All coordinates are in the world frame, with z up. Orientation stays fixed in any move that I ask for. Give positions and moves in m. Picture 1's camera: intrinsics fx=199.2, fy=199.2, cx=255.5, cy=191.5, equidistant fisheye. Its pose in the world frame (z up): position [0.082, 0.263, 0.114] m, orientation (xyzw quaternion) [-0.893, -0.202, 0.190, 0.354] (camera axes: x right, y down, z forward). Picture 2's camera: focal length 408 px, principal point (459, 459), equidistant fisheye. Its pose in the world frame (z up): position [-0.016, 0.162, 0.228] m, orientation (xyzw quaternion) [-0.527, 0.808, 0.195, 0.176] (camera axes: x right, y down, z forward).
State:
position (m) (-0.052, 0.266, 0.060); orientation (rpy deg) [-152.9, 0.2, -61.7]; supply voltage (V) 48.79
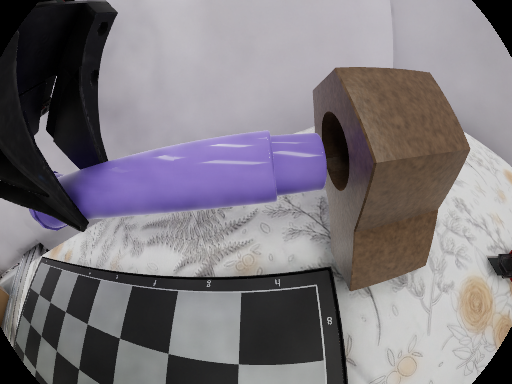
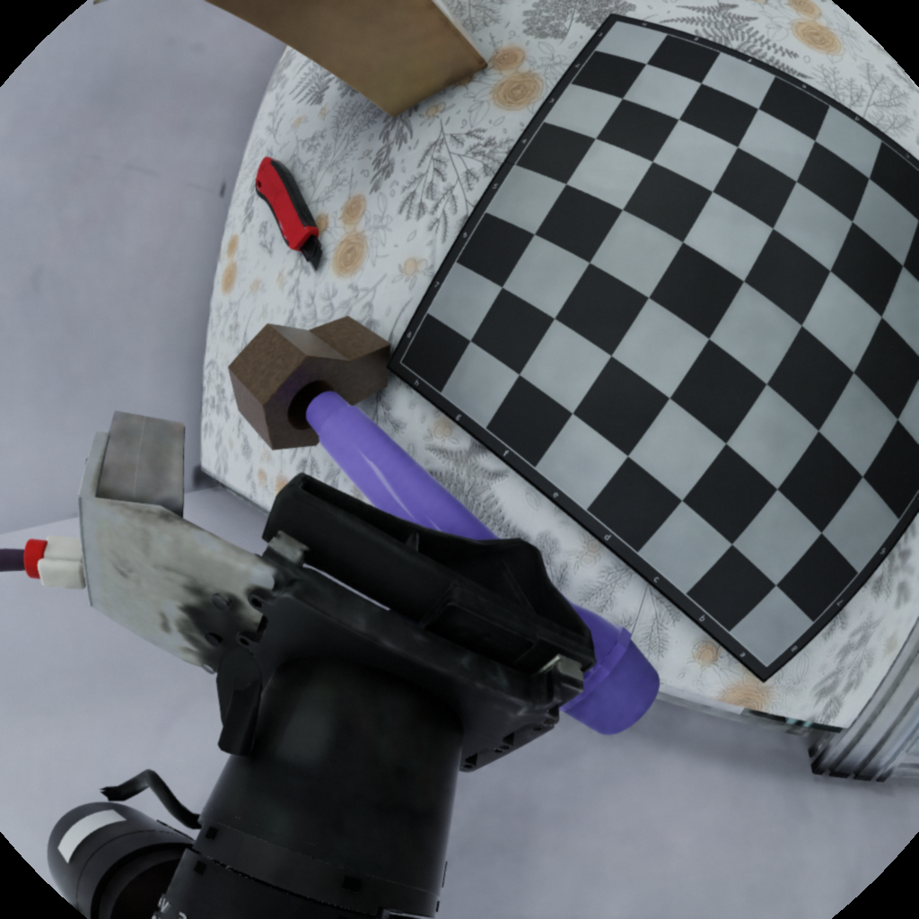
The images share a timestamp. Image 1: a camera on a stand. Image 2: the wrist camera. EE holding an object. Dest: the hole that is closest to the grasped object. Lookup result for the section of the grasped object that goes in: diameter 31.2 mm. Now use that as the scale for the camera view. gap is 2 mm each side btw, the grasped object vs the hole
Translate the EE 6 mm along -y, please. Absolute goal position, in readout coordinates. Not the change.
(-0.052, 0.260, 0.060)
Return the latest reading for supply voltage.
48.79 V
